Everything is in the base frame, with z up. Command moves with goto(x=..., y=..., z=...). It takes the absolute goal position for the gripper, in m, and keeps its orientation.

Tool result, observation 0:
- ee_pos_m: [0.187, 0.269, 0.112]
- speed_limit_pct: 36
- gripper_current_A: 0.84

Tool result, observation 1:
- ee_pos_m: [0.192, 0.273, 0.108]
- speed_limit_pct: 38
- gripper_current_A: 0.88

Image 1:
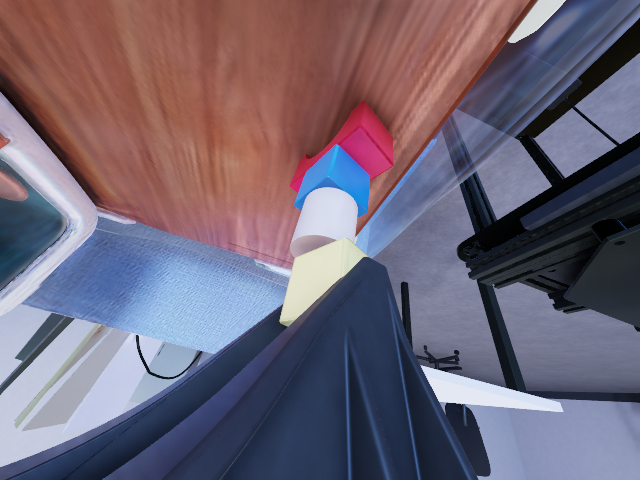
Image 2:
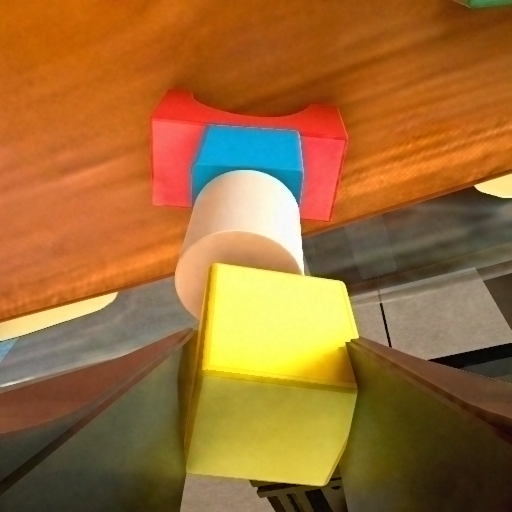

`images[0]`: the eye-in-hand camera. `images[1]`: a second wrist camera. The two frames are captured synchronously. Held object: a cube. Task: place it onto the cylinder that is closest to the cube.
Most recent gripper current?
0.88 A
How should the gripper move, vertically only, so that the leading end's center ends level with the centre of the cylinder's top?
goto(x=0.192, y=0.273, z=0.105)
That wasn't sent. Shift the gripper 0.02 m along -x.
goto(x=0.172, y=0.273, z=0.108)
